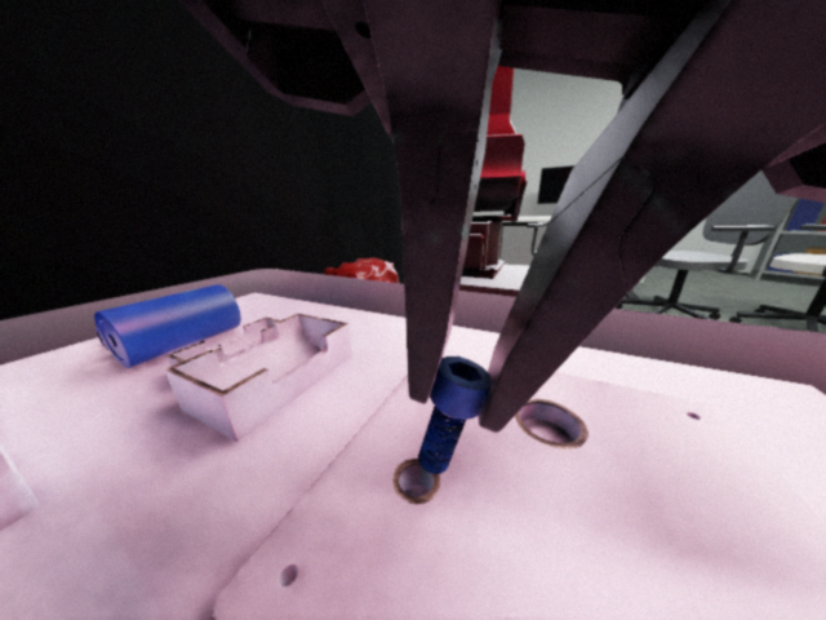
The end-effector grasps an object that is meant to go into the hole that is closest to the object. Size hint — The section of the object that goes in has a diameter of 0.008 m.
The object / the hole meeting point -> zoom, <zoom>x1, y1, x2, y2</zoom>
<zoom>350, 350, 530, 530</zoom>
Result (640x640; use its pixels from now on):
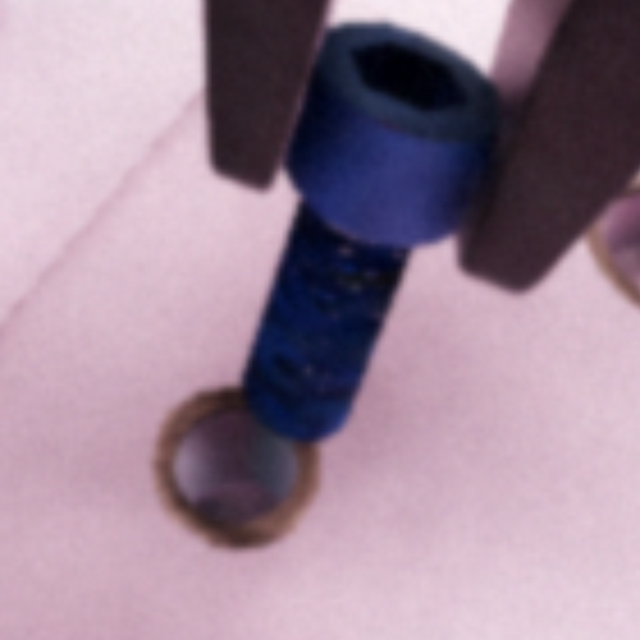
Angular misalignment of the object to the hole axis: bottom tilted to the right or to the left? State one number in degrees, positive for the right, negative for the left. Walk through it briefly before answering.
Bottom at [294, 394]
20 mm back along its center line: [372, 176]
If it were straight, that would be at [294, 168]
The difference has a component of 77.5 px to the right
At about 15.43 px/mm, that's 77.5 / 15.43 = 5.0 mm
Its top leans asin(5.0 / 20) = 14° that way, so its bottom points to the left
Answer: -14
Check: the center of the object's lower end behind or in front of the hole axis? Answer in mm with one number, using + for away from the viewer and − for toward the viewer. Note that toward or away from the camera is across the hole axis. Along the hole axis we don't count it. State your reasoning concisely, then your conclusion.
Bottom at [294, 394], hole at [235, 460]
Gap along the axis ≈ 7.4 mm
Pushed straight in, it lands at [294, 466]
Its miss has a component of 5.8 px toward the viewer
Scale that way ≈ 12.81 px/mm
Offset = 5.8 / 12.81 = 0.5 mm
Answer: -0.5
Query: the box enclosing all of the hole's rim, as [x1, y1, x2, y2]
[174, 404, 297, 523]
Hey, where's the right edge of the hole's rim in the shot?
[297, 461]
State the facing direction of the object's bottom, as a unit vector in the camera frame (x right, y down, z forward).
[-0.23, 0.91, 0.35]
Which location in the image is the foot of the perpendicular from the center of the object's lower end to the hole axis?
[233, 389]
